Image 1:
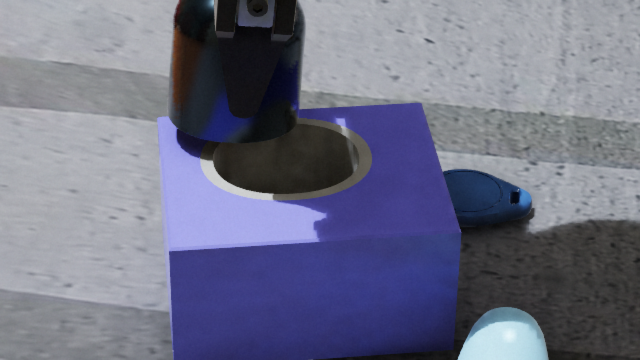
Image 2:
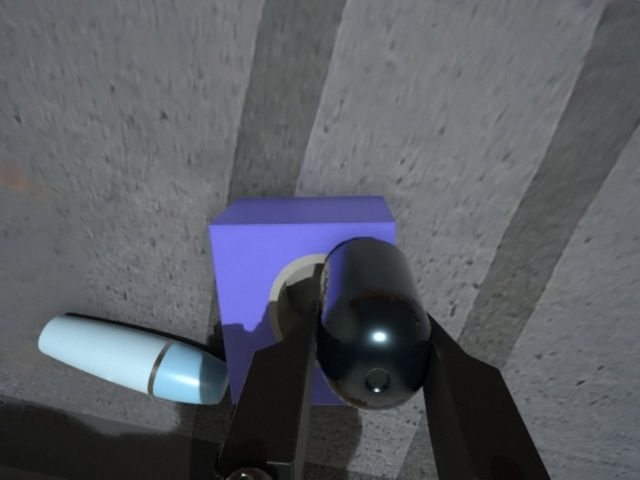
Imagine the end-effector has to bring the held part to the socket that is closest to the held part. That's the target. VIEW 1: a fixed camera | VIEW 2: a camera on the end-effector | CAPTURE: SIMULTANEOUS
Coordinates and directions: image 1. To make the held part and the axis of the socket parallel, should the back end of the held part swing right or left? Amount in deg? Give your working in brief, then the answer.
Leading end at (232, 112)
10 mm back along its center line: (235, 82)
If it were straight, that would be at (232, 82)
The difference has a component of 2.8 px right
At about 3.58 px/mm, that's 2.8 / 3.58 = 0.8 mm
Its back end leans asin(0.8 / 10) = 5° that way, so its leading end points left
=> 5° left

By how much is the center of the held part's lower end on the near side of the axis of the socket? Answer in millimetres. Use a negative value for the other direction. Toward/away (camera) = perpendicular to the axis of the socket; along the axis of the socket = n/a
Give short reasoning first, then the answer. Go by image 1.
Image 1: leading end at (232, 112), socket at (286, 157)
Image 2: leading end at (366, 288), socket at (323, 314)
Let g be the gap along the axis, d the offset away from image 1's camera, and s the offset to the right in image 1
s ≈ -14.8 mm
In image 1 it looks 12.7 mm out along the axis: 0.83 g + 0.56 d + 0.01 s = 12.7
In image 2 it looks 13.8 mm across the axis (right is positive): 1.0 d = 13.8
Solving: g = 6.2 mm, d = 13.8 mm
=> -13.8

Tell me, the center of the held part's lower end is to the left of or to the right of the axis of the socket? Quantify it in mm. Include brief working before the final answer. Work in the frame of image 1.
Leading end at (232, 112), socket at (286, 157)
Gap along the axis ≈ 6.1 mm
Pushed straight in, it lands at (233, 130)
Its miss has a component of 52.7 px left
Scale that way ≈ 3.55 px/mm
Offset = 52.7 / 3.55 = 14.8 mm
=> 14.8 mm left
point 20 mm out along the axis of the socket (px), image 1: (286, 97)
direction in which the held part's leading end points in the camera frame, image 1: [-0.09, 0.82, 0.56]
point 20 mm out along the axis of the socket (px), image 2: (321, 347)
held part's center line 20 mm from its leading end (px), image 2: (371, 324)
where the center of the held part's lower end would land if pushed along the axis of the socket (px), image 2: (365, 280)
